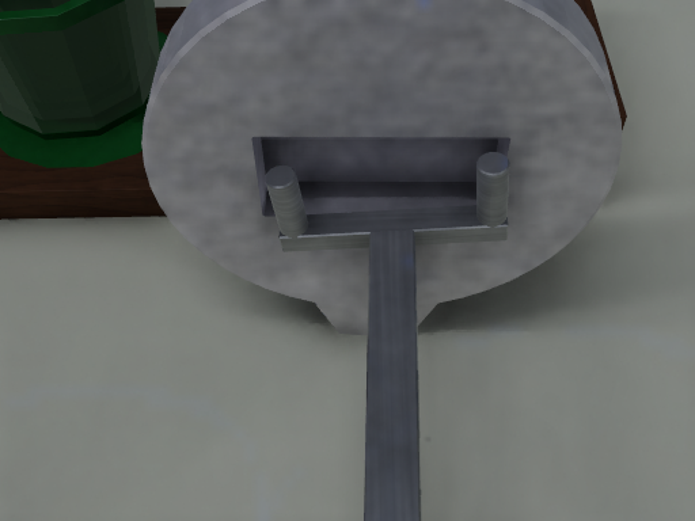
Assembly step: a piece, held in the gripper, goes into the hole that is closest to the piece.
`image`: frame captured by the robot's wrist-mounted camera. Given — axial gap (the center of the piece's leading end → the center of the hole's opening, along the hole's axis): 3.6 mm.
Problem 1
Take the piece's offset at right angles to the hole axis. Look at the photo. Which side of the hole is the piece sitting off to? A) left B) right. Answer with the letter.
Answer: B
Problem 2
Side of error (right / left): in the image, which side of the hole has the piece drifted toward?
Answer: Right
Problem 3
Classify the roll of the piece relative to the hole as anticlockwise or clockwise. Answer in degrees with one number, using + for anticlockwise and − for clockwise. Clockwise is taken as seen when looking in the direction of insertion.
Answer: 6
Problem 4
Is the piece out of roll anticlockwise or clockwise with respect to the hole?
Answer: Anticlockwise
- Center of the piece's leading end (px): (389, 192)
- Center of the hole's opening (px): (379, 179)
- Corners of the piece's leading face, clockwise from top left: (266, 165), (508, 149), (505, 218), (285, 230)
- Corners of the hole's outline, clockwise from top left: (251, 136), (511, 137), (494, 217), (262, 216)
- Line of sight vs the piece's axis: 48°
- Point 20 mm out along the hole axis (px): (380, 257)
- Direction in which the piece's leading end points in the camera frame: [0.03, -0.80, 0.60]
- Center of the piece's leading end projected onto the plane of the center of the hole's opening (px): (389, 179)
